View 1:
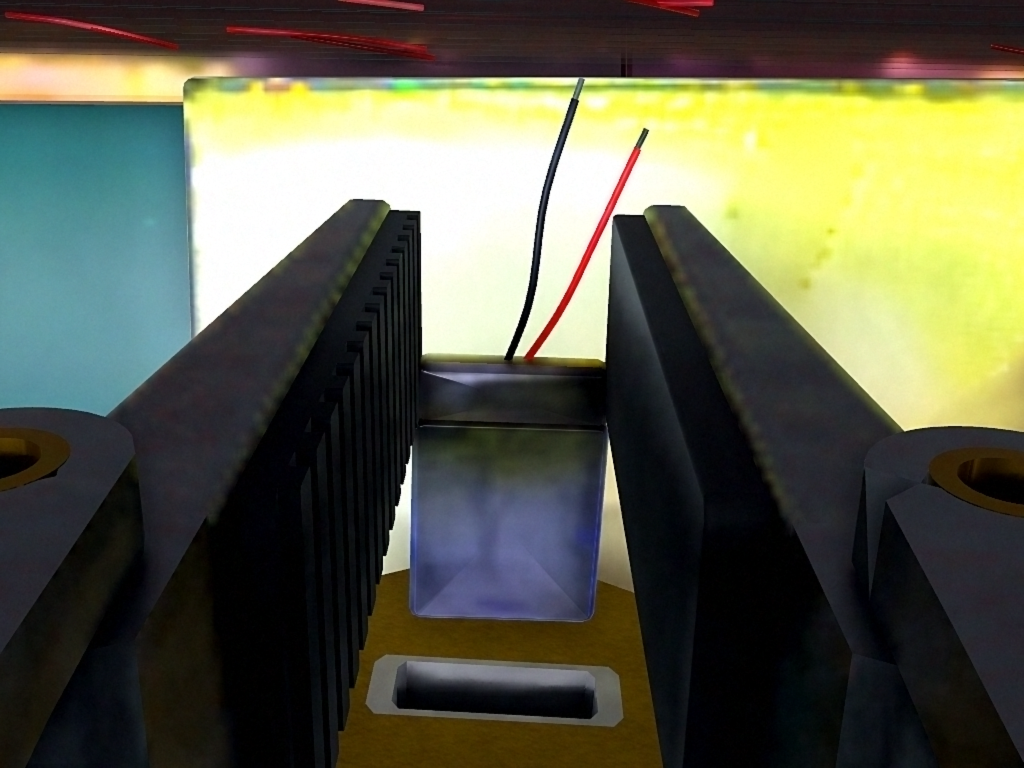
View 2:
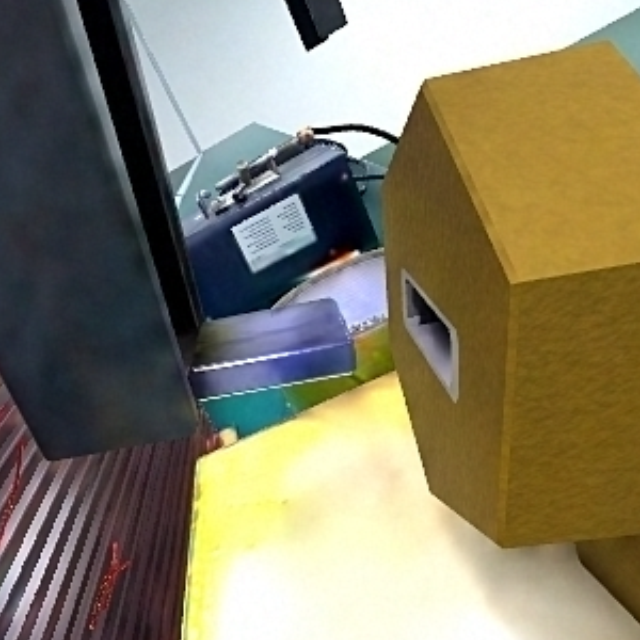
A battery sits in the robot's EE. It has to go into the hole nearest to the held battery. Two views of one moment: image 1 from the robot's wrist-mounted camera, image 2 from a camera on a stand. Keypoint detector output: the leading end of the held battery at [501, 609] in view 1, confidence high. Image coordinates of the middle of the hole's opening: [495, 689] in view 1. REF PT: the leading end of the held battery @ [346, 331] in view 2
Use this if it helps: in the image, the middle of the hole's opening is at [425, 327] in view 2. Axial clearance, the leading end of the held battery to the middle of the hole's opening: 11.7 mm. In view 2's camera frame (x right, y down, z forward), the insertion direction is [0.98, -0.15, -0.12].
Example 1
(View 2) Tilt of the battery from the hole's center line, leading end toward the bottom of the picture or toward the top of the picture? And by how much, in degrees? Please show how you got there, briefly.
Leading end at [346, 331]
50 mm back along its center line: [38, 388]
If it were straight, that would be at [36, 381]
The difference has a component of 7.6 px toward the bottom of the picture
At about 6.15 px/mm, that's 7.6 / 6.15 = 1.2 mm
Its back end leans asin(1.2 / 50) = 1° that way, so its leading end points toward the top of the picture
Final answer: up, 1°
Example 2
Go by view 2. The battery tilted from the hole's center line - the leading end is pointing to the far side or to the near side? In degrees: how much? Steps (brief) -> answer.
If it were straight, the battery would be seen about 84° from end-on
It's seen about 85° from end-on
Its back end leans 85 - 84 = 1° to the far side, so its leading end points to the near side
Final answer: near side, 1°
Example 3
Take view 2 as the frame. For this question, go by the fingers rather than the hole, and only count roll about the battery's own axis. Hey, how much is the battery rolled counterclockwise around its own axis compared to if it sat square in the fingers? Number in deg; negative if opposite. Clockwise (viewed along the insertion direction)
2
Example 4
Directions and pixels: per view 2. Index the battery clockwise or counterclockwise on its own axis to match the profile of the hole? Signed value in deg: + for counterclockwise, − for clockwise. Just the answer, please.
-2
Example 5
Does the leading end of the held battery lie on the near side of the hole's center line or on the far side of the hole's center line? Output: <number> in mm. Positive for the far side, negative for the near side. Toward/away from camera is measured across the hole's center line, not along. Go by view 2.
-0.5
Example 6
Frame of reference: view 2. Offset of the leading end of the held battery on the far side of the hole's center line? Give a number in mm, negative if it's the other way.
-0.5
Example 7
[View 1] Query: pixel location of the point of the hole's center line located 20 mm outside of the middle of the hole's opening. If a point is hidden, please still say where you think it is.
[504, 537]
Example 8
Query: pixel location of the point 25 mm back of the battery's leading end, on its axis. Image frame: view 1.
[512, 397]
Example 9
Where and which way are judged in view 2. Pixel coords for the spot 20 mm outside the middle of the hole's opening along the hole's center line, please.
[293, 349]
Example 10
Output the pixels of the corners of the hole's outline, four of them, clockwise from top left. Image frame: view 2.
[405, 276], [451, 331], [451, 391], [407, 324]
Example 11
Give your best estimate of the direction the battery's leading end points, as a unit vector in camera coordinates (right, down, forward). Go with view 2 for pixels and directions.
[0.98, -0.18, -0.13]
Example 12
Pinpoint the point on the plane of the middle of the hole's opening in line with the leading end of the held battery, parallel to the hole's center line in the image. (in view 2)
[425, 318]
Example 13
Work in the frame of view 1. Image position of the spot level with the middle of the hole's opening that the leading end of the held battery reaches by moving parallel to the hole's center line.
[496, 697]
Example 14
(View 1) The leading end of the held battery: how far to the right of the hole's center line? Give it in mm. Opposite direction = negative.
0.1
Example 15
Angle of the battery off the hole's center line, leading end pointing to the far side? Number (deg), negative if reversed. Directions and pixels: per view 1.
-1
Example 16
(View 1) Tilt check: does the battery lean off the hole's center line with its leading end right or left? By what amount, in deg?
0°
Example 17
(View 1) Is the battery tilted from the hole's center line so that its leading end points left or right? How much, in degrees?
0°
